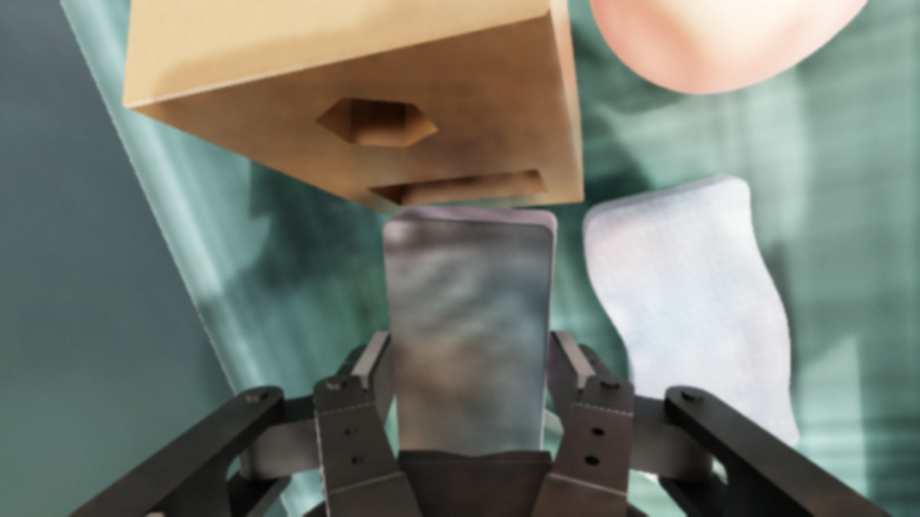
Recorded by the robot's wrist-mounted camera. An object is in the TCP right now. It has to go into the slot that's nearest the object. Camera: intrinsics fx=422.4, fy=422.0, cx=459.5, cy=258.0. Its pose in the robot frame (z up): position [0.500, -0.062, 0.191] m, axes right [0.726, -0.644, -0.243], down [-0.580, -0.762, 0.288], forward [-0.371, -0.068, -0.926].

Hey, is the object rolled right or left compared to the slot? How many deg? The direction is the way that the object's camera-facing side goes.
right, 3.5°
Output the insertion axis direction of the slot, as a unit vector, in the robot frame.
[0.53, 0.75, -0.39]
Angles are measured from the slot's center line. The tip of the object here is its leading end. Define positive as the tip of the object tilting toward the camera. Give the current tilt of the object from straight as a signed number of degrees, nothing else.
26.1
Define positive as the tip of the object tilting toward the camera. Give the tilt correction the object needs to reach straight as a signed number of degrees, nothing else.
-26.1
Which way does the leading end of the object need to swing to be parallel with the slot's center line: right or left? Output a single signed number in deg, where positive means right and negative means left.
0.0
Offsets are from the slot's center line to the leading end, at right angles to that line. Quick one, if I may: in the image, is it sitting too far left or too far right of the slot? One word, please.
right
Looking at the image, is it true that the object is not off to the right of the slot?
No
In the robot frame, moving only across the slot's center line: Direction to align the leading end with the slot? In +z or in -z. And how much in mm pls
-z, 1 mm
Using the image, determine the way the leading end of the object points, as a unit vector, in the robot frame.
[0.66, 0.75, 0.04]
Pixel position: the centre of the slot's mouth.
[458, 190]
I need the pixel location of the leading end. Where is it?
[471, 214]
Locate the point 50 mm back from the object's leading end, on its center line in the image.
[471, 352]
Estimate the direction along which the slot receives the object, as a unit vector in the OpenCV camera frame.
[-0.01, -0.99, 0.11]
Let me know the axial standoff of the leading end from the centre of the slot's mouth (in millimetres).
8 mm
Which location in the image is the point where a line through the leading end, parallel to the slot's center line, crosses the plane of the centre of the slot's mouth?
[471, 188]
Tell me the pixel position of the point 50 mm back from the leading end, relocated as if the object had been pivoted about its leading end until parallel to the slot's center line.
[473, 377]
